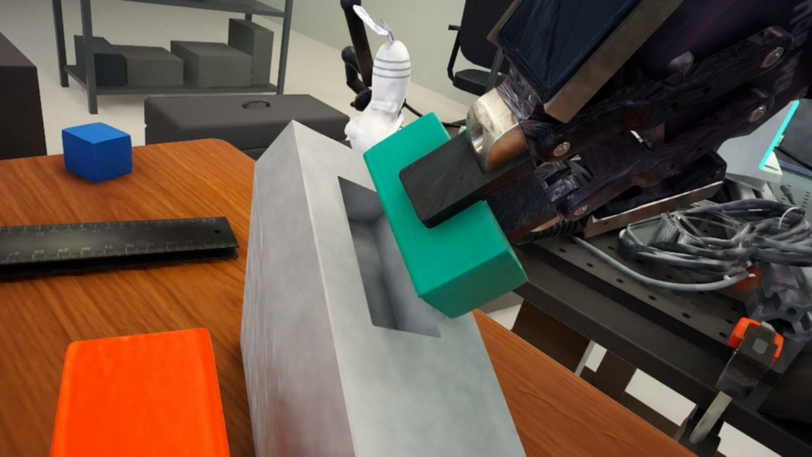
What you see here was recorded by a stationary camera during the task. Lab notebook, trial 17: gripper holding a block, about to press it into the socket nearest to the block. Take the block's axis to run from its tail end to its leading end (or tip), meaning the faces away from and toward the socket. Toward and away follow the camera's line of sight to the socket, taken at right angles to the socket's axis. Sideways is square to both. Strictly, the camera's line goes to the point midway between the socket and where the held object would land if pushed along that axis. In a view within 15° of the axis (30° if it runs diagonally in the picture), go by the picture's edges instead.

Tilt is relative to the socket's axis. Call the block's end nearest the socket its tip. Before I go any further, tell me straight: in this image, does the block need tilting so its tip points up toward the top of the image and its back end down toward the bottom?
No

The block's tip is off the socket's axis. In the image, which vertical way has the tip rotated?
Up

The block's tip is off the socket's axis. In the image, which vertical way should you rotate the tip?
Down

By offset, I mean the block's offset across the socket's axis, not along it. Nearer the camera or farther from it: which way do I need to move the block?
Farther from it.

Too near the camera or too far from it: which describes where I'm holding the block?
Too near the camera.

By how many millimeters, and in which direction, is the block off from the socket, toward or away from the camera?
2.9 mm toward the camera

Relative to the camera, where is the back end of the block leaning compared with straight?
Away from the camera

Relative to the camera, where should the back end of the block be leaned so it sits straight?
Toward the camera

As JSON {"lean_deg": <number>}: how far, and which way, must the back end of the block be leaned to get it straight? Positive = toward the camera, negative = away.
{"lean_deg": 16}
